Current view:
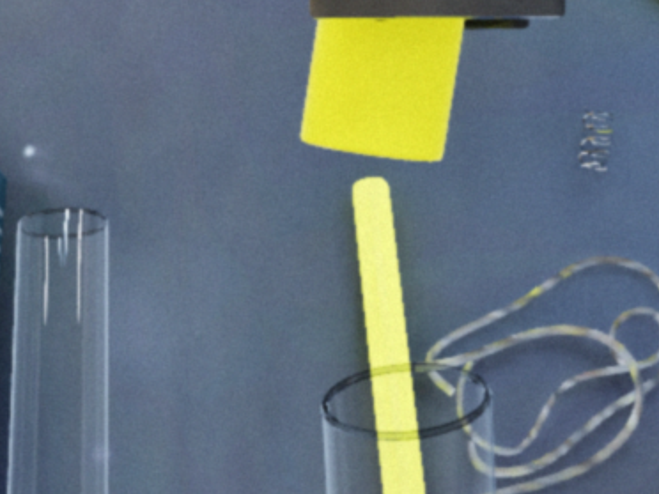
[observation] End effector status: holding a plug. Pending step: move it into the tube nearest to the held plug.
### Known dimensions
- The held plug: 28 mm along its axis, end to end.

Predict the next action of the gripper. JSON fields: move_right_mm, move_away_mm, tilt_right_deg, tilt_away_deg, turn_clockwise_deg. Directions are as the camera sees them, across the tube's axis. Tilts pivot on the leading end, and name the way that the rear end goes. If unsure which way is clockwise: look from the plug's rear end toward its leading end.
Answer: {"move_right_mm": 2.5, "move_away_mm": -3.8, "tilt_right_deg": -12, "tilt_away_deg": -9, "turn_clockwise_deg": 0}

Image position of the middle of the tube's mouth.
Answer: (406, 396)

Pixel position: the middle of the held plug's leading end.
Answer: (371, 150)

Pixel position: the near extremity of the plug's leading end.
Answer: (373, 156)

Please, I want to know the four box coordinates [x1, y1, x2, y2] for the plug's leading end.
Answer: [299, 139, 441, 162]

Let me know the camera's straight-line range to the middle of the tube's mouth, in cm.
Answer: 14.4 cm

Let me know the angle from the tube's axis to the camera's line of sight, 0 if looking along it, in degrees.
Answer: 67

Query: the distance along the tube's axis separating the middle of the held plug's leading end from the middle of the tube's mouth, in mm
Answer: 26.9

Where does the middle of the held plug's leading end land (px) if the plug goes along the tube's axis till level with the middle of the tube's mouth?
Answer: (383, 383)

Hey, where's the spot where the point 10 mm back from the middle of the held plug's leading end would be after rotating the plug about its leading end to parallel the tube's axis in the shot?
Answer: (366, 62)
